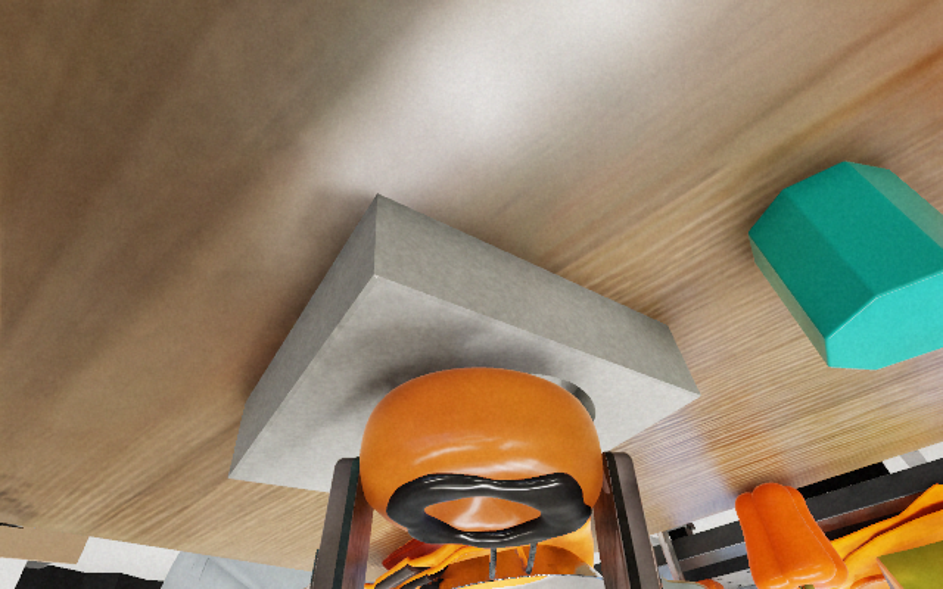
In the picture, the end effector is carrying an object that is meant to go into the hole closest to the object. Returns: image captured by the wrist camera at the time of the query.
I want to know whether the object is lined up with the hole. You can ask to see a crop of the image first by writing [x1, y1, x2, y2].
[210, 140, 650, 580]
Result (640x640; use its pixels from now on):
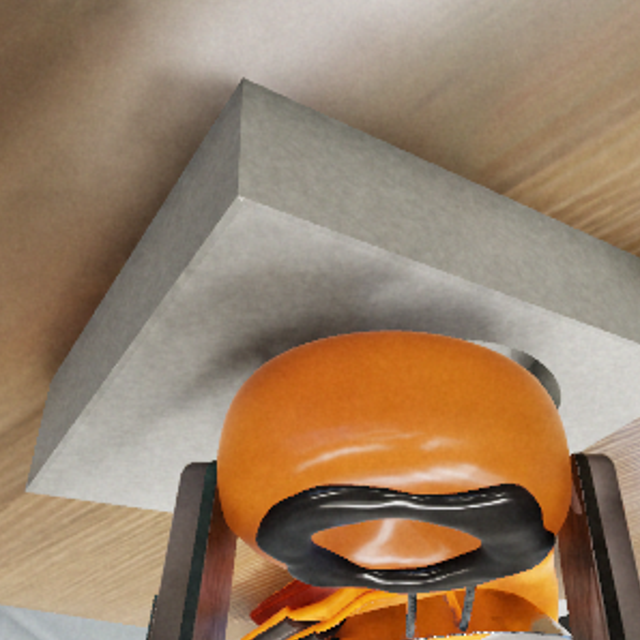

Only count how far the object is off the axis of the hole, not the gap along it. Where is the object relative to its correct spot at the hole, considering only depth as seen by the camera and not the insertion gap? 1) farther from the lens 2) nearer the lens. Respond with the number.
2

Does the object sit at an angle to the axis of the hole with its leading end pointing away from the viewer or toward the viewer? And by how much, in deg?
1° toward

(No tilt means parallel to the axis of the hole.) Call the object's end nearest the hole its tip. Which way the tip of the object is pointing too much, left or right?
It points too much to the right.

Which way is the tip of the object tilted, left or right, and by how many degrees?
Right, 6 degrees
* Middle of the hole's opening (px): (422, 418)
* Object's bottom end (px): (393, 405)
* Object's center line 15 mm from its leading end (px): (395, 485)
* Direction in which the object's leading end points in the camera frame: [-0.01, -0.75, 0.66]
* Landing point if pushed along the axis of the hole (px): (388, 362)
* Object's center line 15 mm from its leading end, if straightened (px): (403, 483)
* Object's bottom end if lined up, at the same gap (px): (428, 458)
